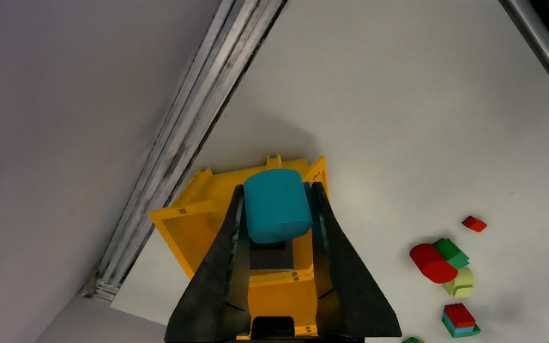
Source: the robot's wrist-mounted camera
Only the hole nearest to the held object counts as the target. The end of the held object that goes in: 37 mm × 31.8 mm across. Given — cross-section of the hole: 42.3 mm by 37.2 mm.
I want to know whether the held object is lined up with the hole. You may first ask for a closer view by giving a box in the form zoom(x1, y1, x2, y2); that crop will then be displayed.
zoom(200, 150, 340, 290)
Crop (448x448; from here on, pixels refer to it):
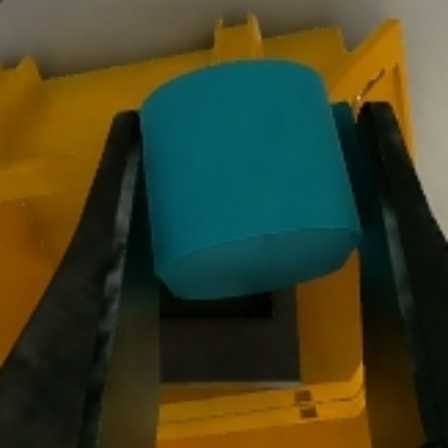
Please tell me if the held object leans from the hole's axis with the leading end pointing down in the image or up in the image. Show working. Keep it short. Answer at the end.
Leading end at (249, 229)
50 mm back along its center line: (245, 168)
If it were straight, that would be at (241, 148)
The difference has a component of 19.7 px down in the image
At about 4.86 px/mm, that's 19.7 / 4.86 = 4.1 mm
Its rear end leans asin(4.1 / 50) = 5° that way, so its leading end points up in the image
So: up
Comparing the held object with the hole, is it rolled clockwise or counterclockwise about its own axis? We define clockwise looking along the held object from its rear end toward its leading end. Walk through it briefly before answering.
Across its leading end, its midline runs from (219, 234) to (278, 224)
Matched to the hole, that would run from (219, 229) to (278, 228)
So it's rolled about 9° counterclockwise
So: counterclockwise
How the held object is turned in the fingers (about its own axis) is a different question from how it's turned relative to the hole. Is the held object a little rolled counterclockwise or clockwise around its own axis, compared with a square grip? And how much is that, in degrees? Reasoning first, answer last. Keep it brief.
Across its leading end, its midline runs from (219, 234) to (278, 224)
Square in the fingers, that would run from (219, 229) to (278, 228)
So it's rolled about 9° counterclockwise
So: 9° counterclockwise
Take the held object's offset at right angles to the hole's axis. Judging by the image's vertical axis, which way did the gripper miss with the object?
Down
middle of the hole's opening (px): (210, 262)
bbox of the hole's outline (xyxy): [147, 210, 272, 319]
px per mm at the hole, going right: 2.8
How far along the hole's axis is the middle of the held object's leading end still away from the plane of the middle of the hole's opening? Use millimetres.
Hard to tell at this size: roughly 45 to 70 mm. A closer look would help.
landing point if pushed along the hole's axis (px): (254, 288)
